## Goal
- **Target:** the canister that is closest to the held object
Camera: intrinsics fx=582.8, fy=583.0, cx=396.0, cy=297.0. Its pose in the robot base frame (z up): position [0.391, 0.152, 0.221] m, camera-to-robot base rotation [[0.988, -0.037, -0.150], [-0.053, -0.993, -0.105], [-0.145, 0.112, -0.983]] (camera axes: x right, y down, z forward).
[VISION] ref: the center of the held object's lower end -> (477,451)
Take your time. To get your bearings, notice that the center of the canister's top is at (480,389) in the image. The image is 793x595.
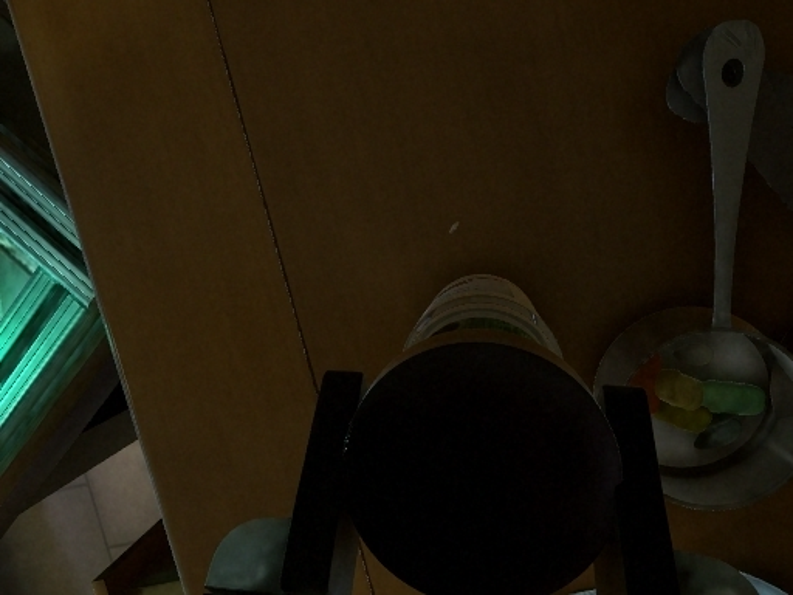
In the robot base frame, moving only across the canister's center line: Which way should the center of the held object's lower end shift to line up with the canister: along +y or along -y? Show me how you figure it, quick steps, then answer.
Move right ≈ 0.3 mm, along [1.00, -0.05, 0.00]
Move farther from the camera ≈ -1.9 mm, along [-0.05, -1.00, 0.00]
y: 0.3 × -0.05 + -1.9 × -1.0 = 1.9 mm
Answer: +y

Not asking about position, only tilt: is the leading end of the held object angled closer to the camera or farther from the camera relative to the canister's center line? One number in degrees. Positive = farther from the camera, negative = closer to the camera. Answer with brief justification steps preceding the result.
Leading end at (477,451)
10 mm back along its center line: (477,475)
If it were straight, that would be at (477,474)
The difference has a component of 0.9 px farther from the camera
At about 6.01 px/mm, that's 0.9 / 6.01 = 0.1 mm
Its back end leans asin(0.1 / 10) = 1° that way, so its leading end points closer to the camera
Answer: -1

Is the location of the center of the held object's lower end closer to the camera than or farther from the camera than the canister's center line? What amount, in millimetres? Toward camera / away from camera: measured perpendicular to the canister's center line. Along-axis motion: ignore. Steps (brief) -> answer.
Leading end at (477,451), canister at (480,389)
Gap along the axis ≈ 33.6 mm
Pushed straight on, it lands at (478,397)
Its miss has a component of 7.9 px farther from the camera
Scale that way ≈ 4.19 px/mm
Offset = 7.9 / 4.19 = 1.9 mm
Answer: Farther, 1.9 mm

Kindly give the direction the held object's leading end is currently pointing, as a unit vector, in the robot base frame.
[0.00, 0.02, -1.00]

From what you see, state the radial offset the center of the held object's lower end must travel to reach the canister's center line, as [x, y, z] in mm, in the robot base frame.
[0.4, 1.9, 0.0]
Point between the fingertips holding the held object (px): (479,396)
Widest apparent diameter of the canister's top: 168 px
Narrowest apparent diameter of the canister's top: 158 px
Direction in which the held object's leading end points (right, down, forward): [0.14, -0.13, 0.98]
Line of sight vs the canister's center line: 15 deg
